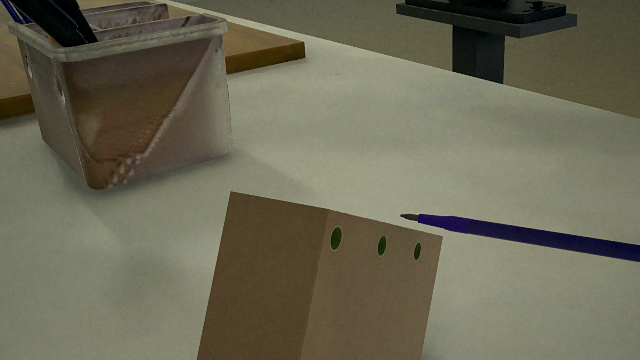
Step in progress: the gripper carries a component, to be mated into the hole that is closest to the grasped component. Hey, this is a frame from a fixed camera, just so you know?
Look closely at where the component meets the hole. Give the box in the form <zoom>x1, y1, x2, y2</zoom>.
<zoom>350, 140, 500, 290</zoom>
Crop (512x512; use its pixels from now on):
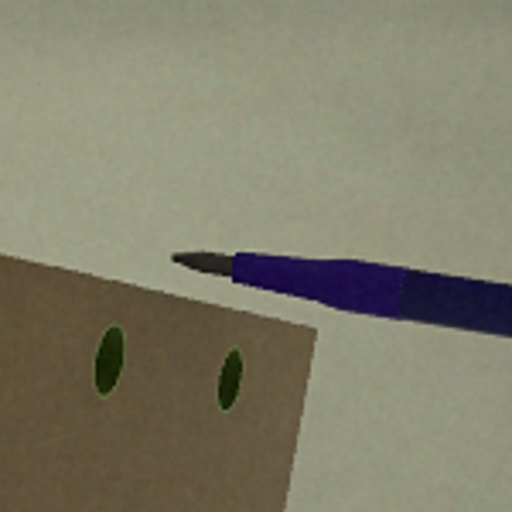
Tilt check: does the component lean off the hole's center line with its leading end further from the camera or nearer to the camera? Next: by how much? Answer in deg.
0°
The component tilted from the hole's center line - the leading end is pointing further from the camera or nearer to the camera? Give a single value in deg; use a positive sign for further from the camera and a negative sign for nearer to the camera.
0
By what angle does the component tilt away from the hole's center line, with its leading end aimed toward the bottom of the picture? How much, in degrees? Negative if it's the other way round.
+1
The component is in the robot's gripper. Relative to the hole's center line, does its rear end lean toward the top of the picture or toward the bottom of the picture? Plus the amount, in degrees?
1° up
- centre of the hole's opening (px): (109, 360)
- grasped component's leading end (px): (173, 257)
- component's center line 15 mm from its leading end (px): (350, 285)
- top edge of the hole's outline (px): (116, 326)
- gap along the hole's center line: 3.4 mm
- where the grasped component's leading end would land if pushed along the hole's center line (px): (135, 250)
